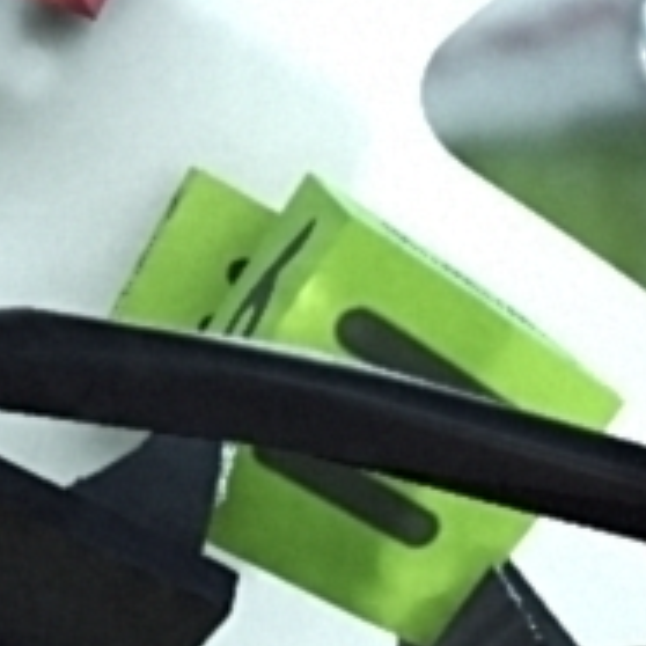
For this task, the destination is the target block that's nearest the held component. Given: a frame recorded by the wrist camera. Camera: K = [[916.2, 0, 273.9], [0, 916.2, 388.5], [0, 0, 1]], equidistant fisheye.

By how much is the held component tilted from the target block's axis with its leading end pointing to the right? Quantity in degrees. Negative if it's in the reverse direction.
3
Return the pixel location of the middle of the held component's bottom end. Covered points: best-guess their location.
(345,350)
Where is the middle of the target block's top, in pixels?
(248,340)
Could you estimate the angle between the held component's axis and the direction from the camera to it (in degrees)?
20
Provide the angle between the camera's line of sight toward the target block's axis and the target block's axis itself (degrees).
13
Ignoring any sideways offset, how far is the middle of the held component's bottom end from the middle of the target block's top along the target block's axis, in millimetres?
Hard to tell when looking along the axis: probably 0 to 15 mm. A look from the side would help.
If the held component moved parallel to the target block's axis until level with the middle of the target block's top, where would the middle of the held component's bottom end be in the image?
(336,340)
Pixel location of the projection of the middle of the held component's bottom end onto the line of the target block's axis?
(252,350)
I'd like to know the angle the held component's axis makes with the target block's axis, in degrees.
6
